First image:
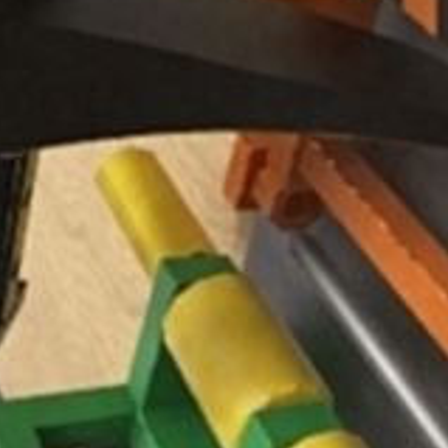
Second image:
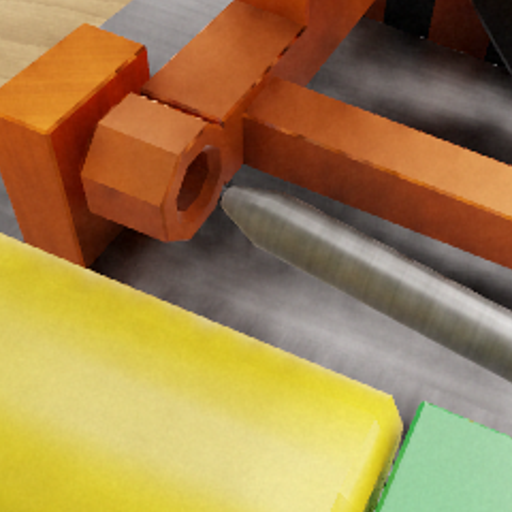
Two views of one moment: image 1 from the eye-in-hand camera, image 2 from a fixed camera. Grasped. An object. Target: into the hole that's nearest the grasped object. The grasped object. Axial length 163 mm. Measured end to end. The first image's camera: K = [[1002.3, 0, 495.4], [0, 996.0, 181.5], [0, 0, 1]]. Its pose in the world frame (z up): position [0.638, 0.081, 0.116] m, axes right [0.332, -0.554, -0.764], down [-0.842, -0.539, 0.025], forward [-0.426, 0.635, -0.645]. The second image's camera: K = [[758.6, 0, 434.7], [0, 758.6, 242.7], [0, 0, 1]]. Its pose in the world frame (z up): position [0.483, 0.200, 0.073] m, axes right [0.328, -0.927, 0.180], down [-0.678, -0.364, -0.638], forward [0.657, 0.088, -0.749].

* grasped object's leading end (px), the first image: (292, 231)
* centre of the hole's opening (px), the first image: (300, 206)
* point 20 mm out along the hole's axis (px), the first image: (344, 263)
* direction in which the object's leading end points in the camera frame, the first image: [-0.57, -0.61, 0.55]
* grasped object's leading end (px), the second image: (226, 195)
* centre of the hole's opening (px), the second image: (198, 184)
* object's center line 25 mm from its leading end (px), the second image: (450, 314)
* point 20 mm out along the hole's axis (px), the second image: (373, 254)
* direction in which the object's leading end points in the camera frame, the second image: [-0.88, -0.46, 0.09]
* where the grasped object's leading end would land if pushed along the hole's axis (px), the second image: (181, 178)
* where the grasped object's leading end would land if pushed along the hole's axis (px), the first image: (282, 218)
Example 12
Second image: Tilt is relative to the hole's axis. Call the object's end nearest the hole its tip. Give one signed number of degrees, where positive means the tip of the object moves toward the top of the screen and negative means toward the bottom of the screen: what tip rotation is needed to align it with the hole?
-6.2
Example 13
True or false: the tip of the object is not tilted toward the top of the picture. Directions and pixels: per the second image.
False
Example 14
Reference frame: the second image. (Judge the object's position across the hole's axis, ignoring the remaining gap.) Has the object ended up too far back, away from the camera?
No
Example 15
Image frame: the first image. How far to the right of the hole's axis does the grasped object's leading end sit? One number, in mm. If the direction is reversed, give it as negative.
-4.4
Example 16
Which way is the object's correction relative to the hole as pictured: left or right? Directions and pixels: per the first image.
Right
